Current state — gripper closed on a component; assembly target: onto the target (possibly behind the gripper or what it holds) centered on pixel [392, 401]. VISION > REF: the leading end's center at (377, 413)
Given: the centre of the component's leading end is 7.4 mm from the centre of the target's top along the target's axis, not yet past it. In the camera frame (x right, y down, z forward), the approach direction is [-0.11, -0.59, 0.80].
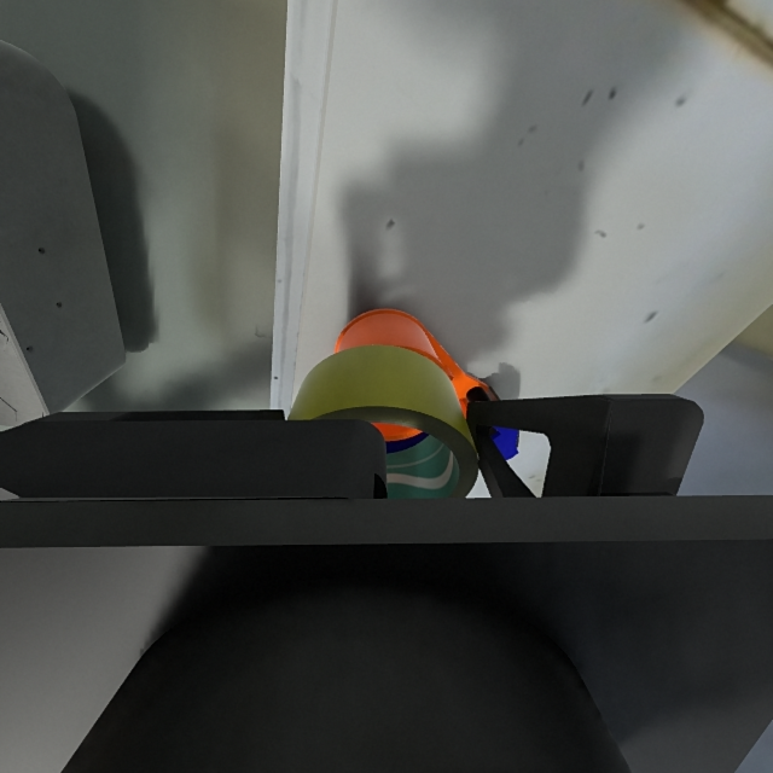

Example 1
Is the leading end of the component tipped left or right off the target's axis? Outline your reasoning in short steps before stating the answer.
Leading end at (377, 413)
10 mm back along its center line: (377, 425)
If it were straight, that would be at (379, 425)
The difference has a component of 1.7 px left
At about 1.75 px/mm, that's 1.7 / 1.75 = 1.0 mm
Its back end leans asin(1.0 / 10) = 6° that way, so its leading end points right
So: right
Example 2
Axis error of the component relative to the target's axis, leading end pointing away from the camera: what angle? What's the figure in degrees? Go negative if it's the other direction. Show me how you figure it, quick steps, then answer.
Leading end at (377, 413)
10 mm back along its center line: (377, 425)
If it were straight, that would be at (379, 425)
The difference has a component of 0.2 px away from the camera
At about 1.26 px/mm, that's 0.2 / 1.26 = 0.2 mm
Its back end leans asin(0.2 / 10) = 1° that way, so its leading end points toward the camera
So: -1
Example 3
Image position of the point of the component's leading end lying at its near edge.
(364, 344)
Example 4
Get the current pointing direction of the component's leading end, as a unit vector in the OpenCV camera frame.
[-0.01, -0.61, 0.79]
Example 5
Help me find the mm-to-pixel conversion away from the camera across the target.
1.2
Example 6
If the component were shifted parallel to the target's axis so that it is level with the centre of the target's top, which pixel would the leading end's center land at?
(376, 405)
